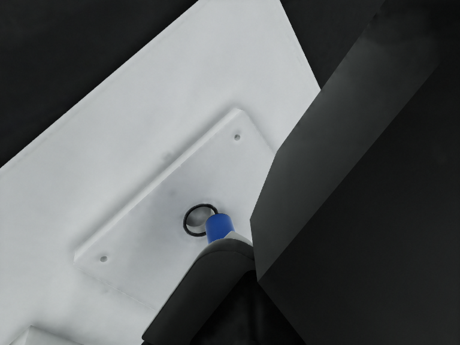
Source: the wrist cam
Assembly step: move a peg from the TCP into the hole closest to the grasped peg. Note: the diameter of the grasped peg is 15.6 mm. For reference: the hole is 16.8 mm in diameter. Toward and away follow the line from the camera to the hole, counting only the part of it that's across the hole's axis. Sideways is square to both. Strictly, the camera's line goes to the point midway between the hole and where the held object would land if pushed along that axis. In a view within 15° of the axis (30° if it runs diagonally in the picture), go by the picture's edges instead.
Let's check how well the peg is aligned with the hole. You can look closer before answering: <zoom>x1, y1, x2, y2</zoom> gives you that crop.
<zoom>150, 160, 260, 270</zoom>
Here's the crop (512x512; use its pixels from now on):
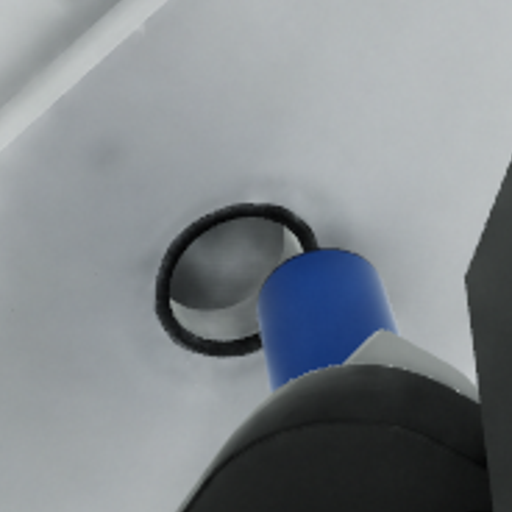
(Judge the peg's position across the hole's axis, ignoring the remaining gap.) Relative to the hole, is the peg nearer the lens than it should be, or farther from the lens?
Farther
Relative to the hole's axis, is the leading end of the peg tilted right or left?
Right
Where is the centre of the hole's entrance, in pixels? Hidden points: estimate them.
(239, 281)
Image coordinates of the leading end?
(320, 299)
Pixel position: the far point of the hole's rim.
(271, 329)
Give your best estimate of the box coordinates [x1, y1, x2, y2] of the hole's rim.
[169, 217, 306, 344]
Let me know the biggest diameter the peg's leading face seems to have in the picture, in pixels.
130
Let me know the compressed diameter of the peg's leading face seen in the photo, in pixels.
103
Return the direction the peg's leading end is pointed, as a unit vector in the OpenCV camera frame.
[-0.19, -0.44, 0.88]
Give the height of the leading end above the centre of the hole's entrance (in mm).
2.4
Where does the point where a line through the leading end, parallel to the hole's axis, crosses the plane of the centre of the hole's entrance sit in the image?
(313, 289)
